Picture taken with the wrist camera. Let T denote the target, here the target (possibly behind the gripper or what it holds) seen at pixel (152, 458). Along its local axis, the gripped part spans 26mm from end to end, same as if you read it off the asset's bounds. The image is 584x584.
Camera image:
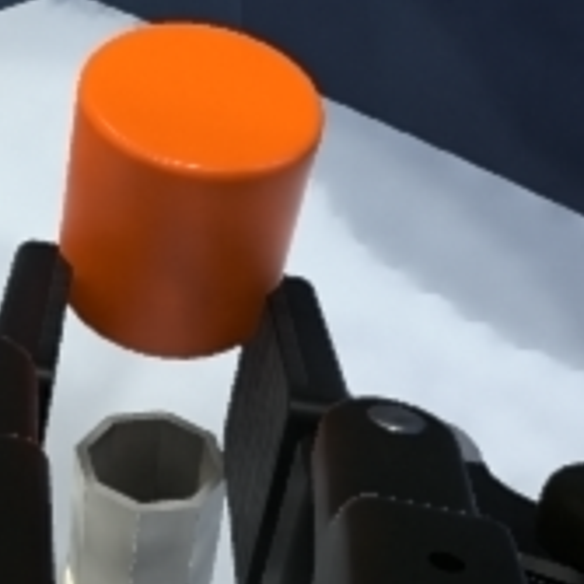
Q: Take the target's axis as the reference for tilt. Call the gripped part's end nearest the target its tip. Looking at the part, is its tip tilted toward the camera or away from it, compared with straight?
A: away
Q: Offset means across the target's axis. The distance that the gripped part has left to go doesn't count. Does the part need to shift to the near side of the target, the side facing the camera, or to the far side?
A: far
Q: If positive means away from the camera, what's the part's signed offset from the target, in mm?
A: -1.6 mm
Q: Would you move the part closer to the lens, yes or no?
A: No
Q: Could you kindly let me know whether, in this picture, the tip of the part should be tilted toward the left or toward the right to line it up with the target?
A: The tip should be tilted toward the right.
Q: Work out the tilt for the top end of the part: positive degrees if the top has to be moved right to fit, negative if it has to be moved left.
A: -4°
